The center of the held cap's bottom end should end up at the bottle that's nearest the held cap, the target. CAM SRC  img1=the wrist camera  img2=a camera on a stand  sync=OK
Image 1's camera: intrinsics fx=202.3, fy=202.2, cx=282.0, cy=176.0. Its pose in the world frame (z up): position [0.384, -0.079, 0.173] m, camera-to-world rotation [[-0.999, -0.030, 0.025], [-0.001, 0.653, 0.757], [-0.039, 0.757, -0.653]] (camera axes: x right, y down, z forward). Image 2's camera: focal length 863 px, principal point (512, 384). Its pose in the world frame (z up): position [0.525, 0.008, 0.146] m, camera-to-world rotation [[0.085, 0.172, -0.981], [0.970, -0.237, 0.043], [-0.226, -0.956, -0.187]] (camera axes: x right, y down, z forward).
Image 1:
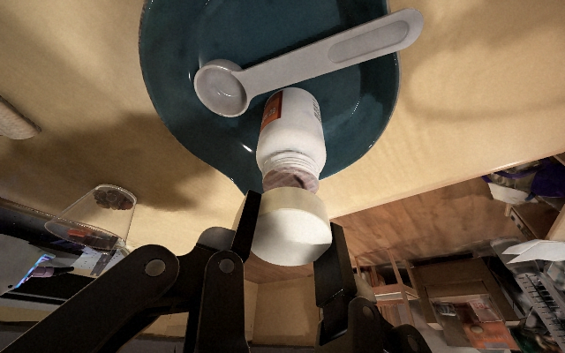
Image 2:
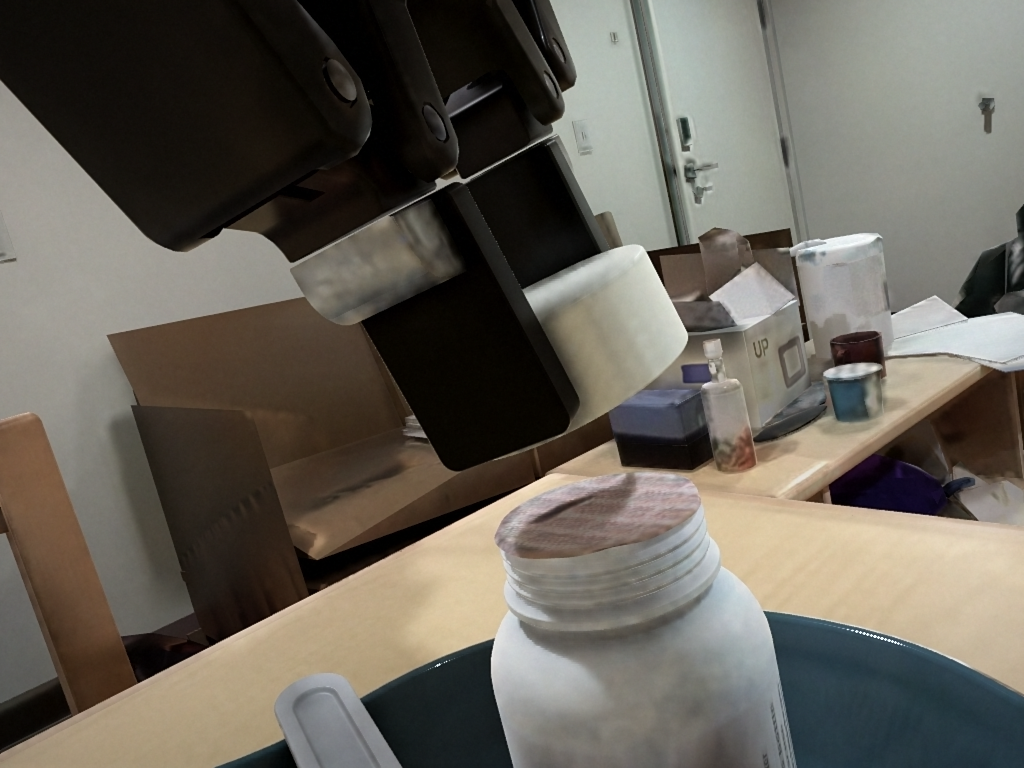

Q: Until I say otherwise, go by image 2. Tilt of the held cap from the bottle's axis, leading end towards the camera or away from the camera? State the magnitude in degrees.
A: Away, 2 deg
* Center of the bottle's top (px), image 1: (289, 187)
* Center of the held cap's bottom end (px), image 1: (288, 217)
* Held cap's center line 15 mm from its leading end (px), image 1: (288, 238)
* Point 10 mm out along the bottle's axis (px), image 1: (289, 200)
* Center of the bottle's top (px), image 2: (597, 509)
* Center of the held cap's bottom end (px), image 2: (569, 392)
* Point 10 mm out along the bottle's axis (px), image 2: (585, 455)
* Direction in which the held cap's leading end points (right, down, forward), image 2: [0.47, 0.86, 0.20]
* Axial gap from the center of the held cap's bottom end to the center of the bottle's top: 21.6 mm
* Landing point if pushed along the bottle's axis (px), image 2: (595, 510)
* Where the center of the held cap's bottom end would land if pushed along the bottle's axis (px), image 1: (289, 187)

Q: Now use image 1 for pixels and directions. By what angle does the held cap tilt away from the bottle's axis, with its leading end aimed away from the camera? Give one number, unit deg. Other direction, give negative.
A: +15
